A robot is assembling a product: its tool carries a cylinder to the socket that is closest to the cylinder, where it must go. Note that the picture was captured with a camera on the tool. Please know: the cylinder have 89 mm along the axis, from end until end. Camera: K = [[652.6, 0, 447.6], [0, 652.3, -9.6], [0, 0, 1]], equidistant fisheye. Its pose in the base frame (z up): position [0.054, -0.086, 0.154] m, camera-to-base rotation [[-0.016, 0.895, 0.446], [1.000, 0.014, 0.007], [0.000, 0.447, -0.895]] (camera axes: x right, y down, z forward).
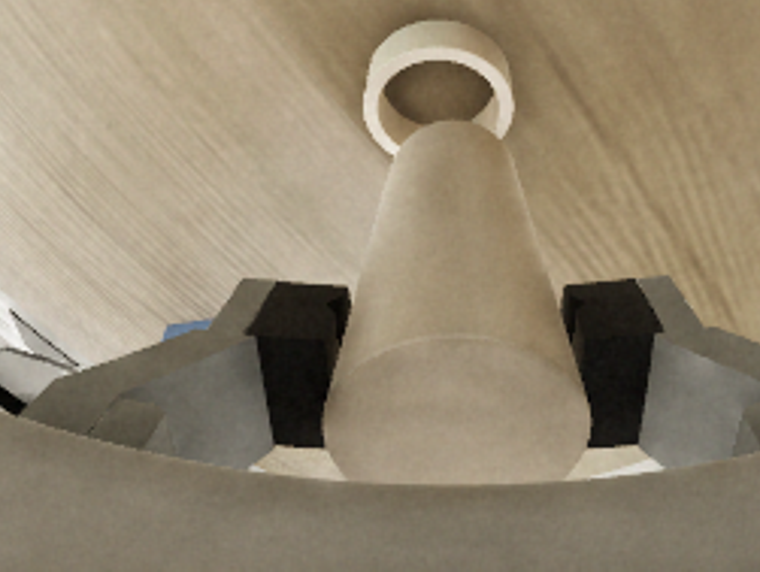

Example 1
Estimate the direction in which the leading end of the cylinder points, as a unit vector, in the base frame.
[0.39, 0.01, -0.92]
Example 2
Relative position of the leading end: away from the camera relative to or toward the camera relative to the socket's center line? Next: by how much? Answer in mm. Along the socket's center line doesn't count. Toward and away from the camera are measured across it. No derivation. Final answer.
toward, 0.9 mm
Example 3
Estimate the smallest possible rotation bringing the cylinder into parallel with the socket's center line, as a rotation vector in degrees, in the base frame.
[-1, 23, 0]
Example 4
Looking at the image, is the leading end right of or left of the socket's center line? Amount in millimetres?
right, 3.7 mm
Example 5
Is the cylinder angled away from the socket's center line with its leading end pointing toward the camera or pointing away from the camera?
away
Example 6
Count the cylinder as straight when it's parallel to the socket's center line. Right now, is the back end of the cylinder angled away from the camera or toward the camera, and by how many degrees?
Toward the camera, 23 degrees
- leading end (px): (452, 179)
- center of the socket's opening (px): (437, 111)
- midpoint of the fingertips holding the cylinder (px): (456, 324)
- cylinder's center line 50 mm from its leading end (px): (452, 283)
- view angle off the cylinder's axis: 20 deg
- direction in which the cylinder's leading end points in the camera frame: [0.01, -0.06, 1.00]
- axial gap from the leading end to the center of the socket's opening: 27.6 mm
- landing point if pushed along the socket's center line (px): (451, 109)
